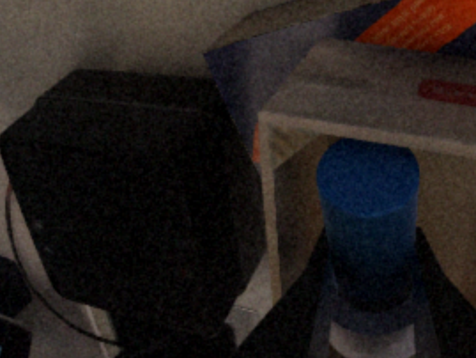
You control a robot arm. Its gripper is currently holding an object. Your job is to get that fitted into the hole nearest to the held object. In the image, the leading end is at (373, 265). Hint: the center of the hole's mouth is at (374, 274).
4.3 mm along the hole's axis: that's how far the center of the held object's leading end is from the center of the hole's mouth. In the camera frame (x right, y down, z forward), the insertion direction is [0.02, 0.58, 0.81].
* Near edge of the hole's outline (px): (378, 312)
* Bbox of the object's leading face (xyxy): [333, 230, 413, 302]
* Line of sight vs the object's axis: 26.0°
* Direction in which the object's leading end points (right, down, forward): [0.01, 0.56, 0.83]
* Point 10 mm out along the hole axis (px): (373, 261)
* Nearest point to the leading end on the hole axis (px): (374, 269)
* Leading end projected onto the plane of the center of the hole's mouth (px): (373, 270)
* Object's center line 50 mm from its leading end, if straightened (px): (366, 187)
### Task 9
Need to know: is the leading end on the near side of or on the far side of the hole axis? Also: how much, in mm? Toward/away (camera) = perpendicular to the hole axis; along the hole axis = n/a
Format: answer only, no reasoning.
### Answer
Far side, 2 mm
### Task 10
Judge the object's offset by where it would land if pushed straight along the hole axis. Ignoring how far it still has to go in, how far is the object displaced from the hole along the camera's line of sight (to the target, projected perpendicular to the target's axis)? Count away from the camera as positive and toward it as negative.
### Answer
+2 mm
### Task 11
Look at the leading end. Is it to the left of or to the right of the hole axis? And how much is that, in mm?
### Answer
0 mm
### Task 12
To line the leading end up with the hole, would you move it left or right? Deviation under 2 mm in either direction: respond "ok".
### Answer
ok
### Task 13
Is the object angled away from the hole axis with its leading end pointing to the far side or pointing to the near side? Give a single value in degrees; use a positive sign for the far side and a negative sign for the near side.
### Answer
1.6
